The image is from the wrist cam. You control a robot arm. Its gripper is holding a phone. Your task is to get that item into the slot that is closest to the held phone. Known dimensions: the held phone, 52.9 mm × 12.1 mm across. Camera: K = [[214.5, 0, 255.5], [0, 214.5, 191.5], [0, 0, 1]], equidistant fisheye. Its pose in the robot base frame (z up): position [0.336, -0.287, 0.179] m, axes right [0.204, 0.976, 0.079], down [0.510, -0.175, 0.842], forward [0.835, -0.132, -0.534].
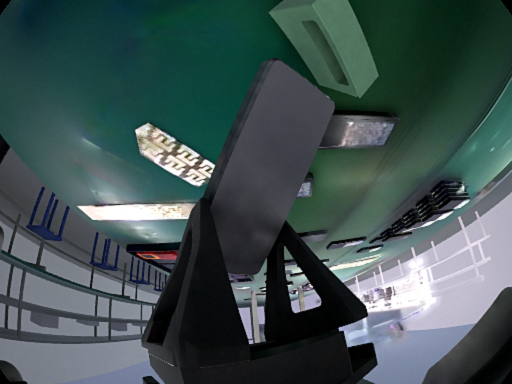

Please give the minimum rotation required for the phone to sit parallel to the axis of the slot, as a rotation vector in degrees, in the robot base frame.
[13, -1, -11]

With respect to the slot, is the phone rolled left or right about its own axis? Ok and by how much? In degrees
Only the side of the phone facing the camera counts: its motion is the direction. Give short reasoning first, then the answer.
Across its leading end, its midline runs from (270, 56) to (330, 102)
Matched to the slot, that would run from (275, 55) to (326, 102)
So it's rolled about 9° left
Final answer: left, 9 degrees

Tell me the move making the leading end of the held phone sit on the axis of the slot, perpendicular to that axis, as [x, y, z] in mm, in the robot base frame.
[2.1, -0.9, -2.9]

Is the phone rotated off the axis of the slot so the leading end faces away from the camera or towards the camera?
away

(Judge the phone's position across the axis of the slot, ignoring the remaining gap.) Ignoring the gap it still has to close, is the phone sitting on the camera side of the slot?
Yes

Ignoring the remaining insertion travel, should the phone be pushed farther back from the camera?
Yes.

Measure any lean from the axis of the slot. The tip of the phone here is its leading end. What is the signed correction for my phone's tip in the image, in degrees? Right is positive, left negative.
17°

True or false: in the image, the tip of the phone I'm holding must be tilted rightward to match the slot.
True

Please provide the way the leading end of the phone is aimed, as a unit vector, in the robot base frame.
[-0.51, 0.57, -0.65]

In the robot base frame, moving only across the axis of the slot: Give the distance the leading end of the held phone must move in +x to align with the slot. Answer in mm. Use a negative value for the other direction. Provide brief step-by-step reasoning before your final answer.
Move right ≈ -0.7 mm, along [0.62, 0.61, 0.49]
Move away from the camera ≈ 3.7 mm, along [0.69, -0.13, -0.71]
x: -0.7 × 0.62 + 3.7 × 0.69 = 2.1 mm
Final answer: 2.1
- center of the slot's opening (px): (327, 54)
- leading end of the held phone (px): (304, 81)
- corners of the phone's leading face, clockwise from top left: (265, 58), (276, 54), (337, 102), (324, 102)
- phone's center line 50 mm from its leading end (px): (270, 158)
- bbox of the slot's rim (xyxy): [300, 20, 350, 86]
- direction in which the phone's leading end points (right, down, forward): [0.40, -0.90, -0.16]
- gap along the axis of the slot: 27.1 mm
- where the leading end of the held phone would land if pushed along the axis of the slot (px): (330, 53)
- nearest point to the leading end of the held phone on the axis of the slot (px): (301, 81)
